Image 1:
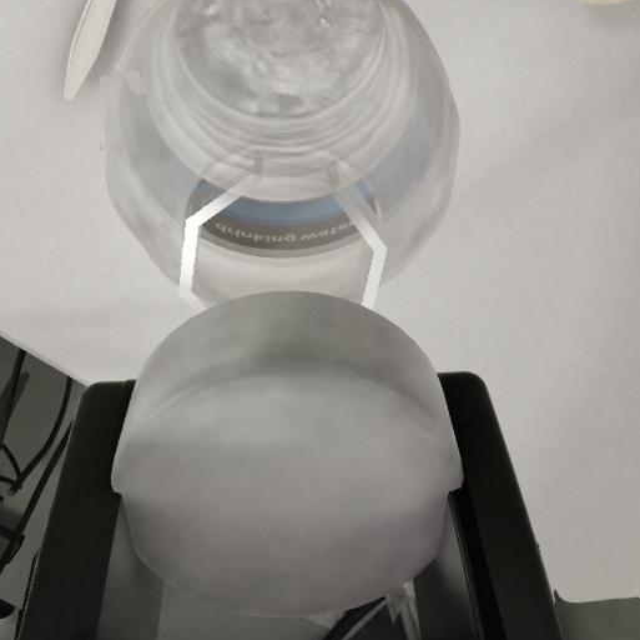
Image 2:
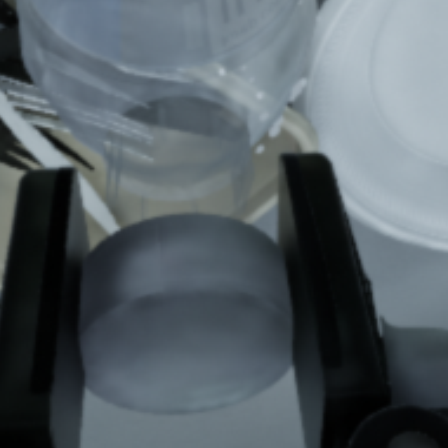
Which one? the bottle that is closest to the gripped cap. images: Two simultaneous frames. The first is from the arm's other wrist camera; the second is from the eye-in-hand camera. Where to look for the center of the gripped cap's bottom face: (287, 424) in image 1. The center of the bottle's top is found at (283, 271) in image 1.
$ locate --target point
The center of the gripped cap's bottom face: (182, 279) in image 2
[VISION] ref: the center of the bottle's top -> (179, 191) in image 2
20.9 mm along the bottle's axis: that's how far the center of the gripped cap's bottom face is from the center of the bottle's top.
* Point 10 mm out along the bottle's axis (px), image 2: (182, 240)
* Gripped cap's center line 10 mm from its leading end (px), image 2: (187, 344)
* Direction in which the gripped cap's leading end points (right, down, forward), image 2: [-0.11, -0.63, 0.77]
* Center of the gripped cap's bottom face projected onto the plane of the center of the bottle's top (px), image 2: (175, 168)
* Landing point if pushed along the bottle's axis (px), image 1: (287, 311)
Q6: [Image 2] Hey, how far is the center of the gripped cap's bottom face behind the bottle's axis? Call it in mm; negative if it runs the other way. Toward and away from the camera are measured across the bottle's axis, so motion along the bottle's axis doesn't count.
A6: -5.3
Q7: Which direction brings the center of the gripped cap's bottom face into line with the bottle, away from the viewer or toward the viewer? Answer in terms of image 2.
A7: Away
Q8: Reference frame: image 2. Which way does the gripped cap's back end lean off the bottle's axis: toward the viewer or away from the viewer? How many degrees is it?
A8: 0°
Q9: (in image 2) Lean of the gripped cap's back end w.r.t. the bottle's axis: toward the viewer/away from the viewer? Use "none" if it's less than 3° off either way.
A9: none
